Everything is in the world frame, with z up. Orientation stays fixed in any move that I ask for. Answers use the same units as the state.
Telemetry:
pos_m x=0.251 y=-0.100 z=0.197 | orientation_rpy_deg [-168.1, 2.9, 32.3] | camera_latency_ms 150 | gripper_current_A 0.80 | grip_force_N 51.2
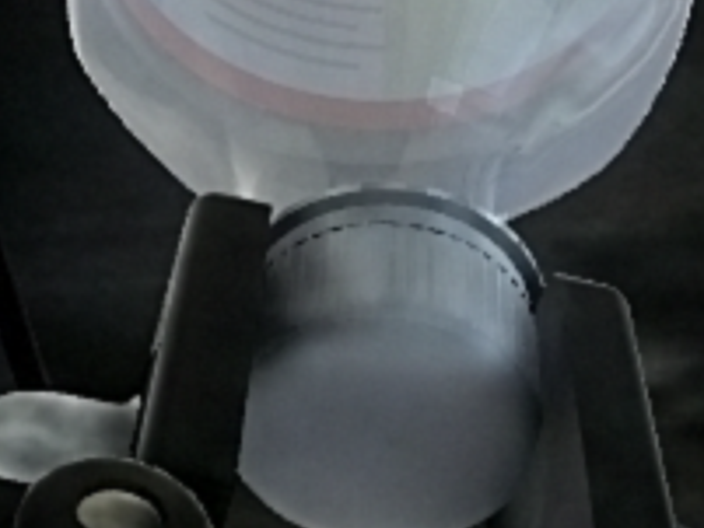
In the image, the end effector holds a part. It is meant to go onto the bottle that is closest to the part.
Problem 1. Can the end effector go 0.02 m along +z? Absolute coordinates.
x=0.251 y=-0.100 z=0.217

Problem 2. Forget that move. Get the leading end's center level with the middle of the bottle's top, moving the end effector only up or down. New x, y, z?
x=0.251 y=-0.100 z=0.185
